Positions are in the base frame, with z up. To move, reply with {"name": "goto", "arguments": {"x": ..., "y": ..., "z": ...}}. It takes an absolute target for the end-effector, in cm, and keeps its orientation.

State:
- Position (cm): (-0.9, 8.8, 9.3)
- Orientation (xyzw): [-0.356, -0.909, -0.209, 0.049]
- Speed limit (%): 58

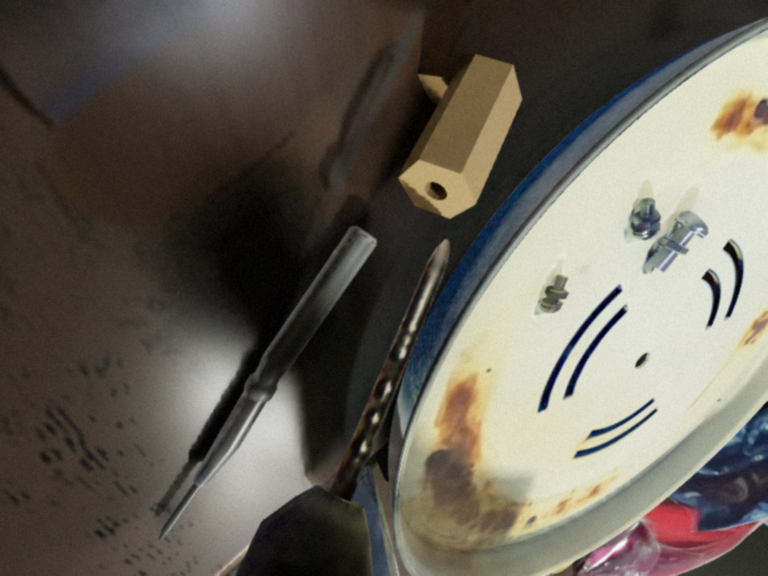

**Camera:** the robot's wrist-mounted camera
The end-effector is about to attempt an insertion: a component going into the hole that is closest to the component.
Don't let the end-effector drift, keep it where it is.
{"name": "goto", "arguments": {"x": -0.9, "y": 8.8, "z": 9.3}}
